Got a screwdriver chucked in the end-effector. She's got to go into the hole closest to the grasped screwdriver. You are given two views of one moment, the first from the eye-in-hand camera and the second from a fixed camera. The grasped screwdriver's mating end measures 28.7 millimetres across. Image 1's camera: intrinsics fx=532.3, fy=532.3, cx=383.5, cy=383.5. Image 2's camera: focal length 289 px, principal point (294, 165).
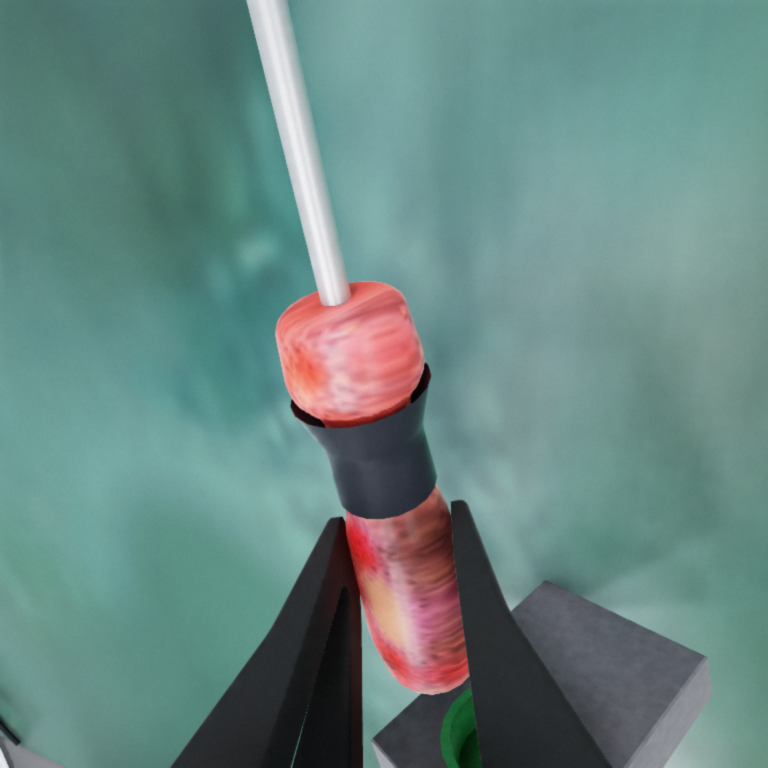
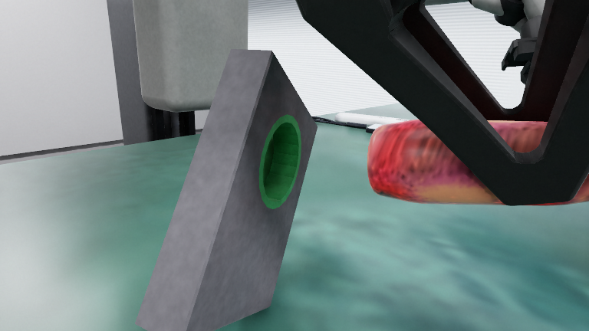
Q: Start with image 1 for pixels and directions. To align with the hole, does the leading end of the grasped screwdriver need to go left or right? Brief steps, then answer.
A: Leading end at (433, 650), hole at (502, 732)
Gap along the axis ≈ 33.1 mm
Pushed straight in, it lands at (459, 737)
Its miss has a component of 42.1 px left
Scale that way ≈ 3.4 px/mm
Offset = 42.1 / 3.4 = 12.4 mm
Answer: right
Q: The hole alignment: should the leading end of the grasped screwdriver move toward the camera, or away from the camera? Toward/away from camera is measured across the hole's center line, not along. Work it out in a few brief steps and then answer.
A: Image 1: leading end at (433, 650), hole at (502, 732)
Image 2: leading end at (375, 160), hole at (283, 162)
Let g be the gap along the axis, d the offset away from image 1's camera, and s the offset to the right in image 1
s ≈ -12.4 mm
In image 1 it looks 21.8 mm out along the axis: 0.62 g + 0.78 d + 0.04 s = 21.8
In image 2 it looks 34.4 mm out along the axis: 0.92 g + 0.29 d - 0.28 s = 34.4
Solving: g = 32.8 mm, d = 2.5 mm
Answer: toward
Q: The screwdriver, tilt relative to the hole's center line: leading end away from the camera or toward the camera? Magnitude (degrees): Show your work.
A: If it were straight, the screwdriver would be seen about 46° from end-on
It's seen about 34° from end-on
Its tail end leans 46 - 34 = 12° toward the camera, so its leading end points away from the camera
Answer: away, 12°
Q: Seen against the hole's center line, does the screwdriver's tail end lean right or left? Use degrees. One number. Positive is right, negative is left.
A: 1
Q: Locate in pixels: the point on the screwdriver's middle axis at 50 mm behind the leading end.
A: (397, 521)
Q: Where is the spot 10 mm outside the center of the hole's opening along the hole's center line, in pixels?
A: (495, 707)
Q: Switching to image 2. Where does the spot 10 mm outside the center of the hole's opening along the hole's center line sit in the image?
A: (306, 166)
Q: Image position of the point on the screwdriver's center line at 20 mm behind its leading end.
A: (433, 161)
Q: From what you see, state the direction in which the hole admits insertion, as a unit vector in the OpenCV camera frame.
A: [-0.91, -0.17, 0.37]
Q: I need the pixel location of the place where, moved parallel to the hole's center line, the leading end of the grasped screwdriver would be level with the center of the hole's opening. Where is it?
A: (295, 147)
